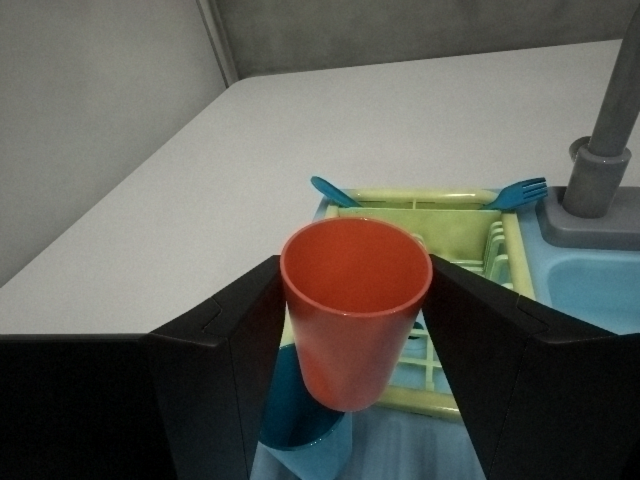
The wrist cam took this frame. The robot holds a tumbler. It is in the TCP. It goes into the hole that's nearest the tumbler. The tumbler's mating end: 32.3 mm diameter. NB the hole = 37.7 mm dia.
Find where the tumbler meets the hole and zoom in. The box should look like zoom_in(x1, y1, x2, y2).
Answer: zoom_in(180, 150, 510, 480)
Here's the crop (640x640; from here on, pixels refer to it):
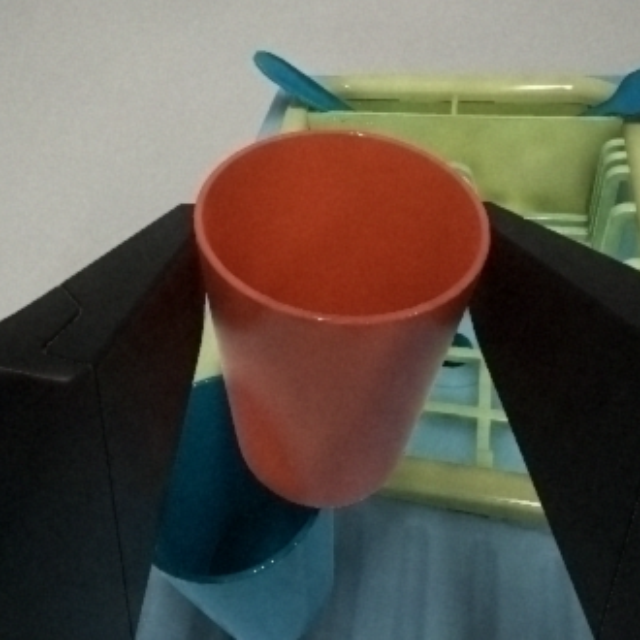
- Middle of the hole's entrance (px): [223, 466]
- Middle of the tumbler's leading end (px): [320, 428]
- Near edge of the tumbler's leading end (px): [352, 506]
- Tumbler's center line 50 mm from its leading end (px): [339, 225]
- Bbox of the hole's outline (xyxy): [126, 377, 323, 574]
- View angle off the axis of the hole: 30°
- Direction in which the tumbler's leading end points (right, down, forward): [-0.01, 0.79, 0.61]
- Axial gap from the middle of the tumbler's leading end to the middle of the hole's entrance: 0.54 cm
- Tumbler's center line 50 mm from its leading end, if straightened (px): [275, 243]
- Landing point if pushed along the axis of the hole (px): [323, 442]
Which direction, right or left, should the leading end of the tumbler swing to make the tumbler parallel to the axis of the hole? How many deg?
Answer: Right, 11°
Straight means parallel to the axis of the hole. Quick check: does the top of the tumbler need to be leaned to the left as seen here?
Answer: Yes.
